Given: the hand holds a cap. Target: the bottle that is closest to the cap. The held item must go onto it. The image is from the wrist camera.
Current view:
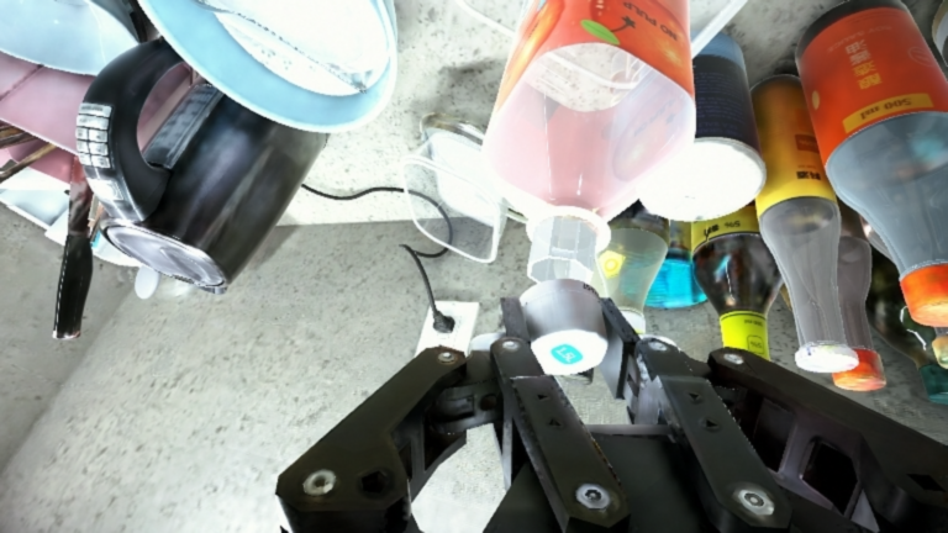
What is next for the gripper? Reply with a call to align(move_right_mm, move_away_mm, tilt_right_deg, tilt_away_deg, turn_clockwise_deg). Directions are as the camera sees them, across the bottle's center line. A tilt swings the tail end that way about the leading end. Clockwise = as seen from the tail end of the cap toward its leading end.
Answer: align(-1.3, -7.6, -14, 12, 0)
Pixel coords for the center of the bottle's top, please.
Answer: [558, 274]
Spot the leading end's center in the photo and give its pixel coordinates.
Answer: [558, 305]
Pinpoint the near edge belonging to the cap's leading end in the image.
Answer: [559, 277]
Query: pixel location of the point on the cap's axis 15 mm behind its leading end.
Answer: [563, 337]
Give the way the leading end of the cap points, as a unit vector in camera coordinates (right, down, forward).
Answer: [0.00, -0.72, 0.69]
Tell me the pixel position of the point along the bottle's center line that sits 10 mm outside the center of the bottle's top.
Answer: [555, 297]
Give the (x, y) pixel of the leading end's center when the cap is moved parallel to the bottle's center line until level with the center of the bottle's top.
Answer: [560, 284]
